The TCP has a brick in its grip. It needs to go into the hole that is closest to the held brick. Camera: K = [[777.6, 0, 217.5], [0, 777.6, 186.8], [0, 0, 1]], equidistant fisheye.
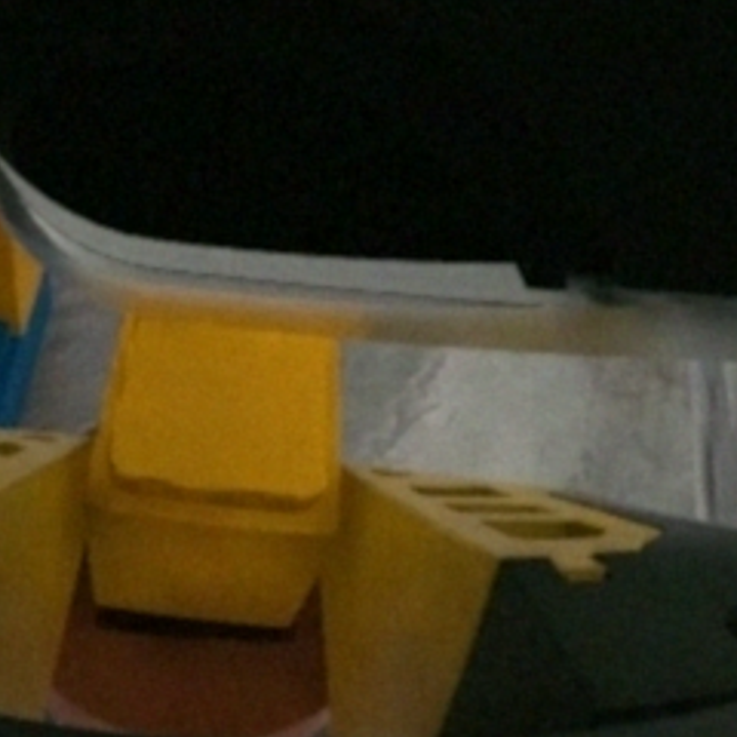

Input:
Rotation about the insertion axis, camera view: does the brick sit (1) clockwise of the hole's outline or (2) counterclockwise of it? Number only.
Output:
1

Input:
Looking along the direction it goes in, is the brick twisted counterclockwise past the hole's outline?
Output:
No.

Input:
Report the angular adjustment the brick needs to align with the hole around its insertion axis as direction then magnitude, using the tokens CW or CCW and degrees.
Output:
CCW 3

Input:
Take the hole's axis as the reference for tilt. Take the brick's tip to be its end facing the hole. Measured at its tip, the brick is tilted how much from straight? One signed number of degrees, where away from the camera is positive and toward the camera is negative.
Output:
+7°

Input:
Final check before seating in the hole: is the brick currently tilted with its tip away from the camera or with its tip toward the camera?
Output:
It is tilted with its tip 7° away from the camera.

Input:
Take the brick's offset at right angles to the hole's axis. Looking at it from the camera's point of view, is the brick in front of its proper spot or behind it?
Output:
behind

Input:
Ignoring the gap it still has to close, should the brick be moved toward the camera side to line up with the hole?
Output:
Yes

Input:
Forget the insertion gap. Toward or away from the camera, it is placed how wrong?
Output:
Too far away from the camera
